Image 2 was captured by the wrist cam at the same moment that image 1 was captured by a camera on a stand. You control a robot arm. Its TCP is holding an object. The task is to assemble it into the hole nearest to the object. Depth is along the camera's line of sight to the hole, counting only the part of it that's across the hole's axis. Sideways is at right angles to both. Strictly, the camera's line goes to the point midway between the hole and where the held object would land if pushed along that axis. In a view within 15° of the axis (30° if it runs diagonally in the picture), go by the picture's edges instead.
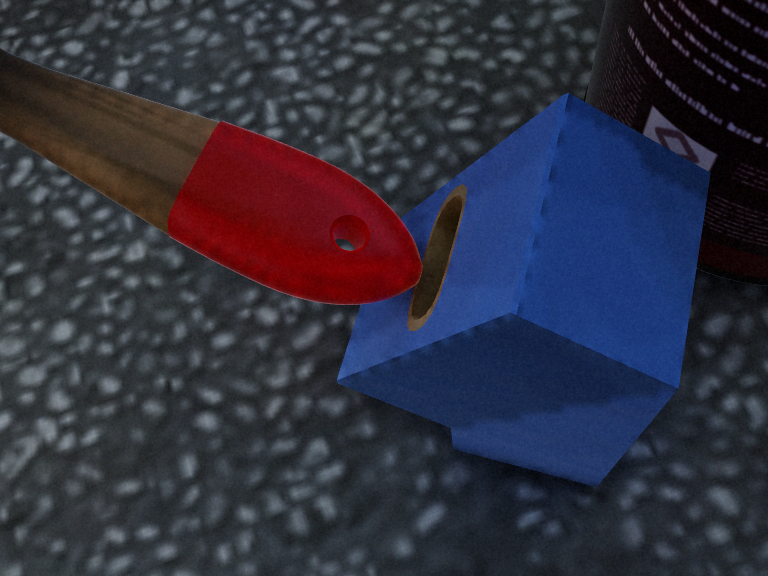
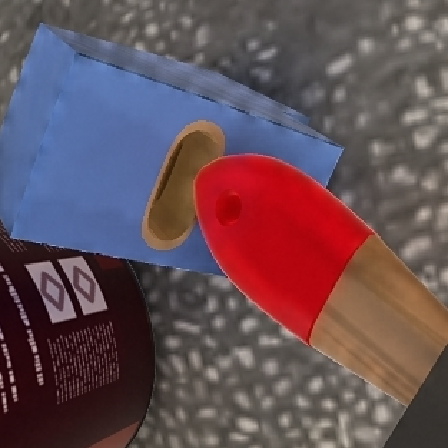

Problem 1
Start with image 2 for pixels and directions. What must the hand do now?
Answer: Swing the object's rear end 12 degrees to the near side, pivoting on its leading end. Move the object 5.2 mm toward the bottom of the picture and 1.8 mm to the near side. Then slide it straight in.
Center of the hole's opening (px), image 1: [436, 256]
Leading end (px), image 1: [420, 278]
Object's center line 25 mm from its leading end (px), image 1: [304, 226]
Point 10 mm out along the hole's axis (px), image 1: [392, 235]
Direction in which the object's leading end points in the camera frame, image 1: [0.91, 0.41, 0.08]
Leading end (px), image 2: [204, 174]
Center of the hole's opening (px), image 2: [183, 186]
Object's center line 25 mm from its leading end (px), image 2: [270, 231]
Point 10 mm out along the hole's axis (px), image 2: [202, 203]
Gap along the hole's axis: 0.8 mm
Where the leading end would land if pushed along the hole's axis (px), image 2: [202, 173]
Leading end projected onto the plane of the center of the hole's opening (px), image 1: [423, 279]
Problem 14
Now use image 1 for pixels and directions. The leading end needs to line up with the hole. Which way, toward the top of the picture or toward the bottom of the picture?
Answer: Up
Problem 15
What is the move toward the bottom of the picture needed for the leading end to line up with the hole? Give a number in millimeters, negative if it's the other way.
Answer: -5.3
